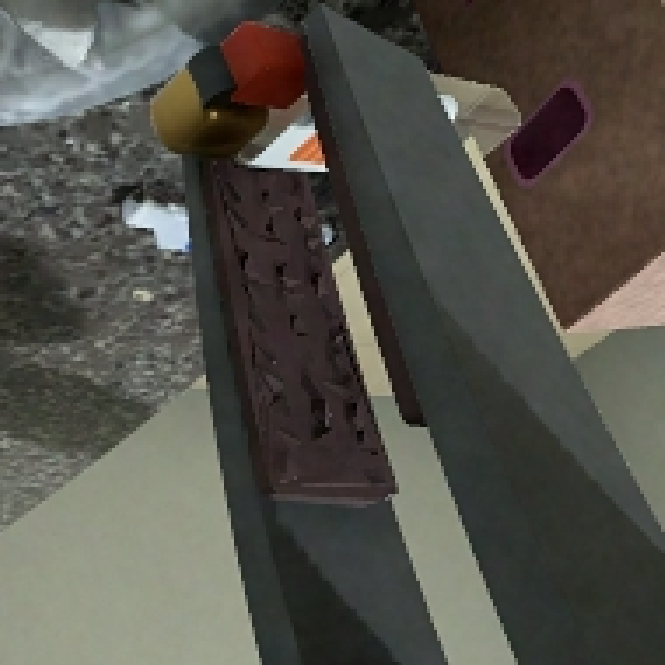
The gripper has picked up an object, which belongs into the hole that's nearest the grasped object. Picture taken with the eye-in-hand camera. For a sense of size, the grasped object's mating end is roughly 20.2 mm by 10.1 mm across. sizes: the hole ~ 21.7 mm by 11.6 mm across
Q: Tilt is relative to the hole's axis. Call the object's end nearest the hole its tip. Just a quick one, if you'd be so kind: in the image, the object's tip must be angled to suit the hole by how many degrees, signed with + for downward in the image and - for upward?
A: +2°
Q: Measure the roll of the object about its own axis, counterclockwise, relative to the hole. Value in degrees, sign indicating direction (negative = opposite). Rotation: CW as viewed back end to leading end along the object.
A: 0
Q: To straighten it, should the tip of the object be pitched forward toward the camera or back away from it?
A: The tip should be pitched forward toward the camera.
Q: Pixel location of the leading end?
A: [481, 134]
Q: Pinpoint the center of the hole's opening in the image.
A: [547, 133]
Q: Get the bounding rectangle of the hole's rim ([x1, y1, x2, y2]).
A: [506, 80, 591, 186]
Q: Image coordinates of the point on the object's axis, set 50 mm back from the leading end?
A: [309, 109]
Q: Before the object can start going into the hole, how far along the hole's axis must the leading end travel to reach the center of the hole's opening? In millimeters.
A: 18.6 mm
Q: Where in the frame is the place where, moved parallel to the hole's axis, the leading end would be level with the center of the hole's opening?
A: [546, 146]
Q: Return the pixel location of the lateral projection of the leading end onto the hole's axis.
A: [482, 120]
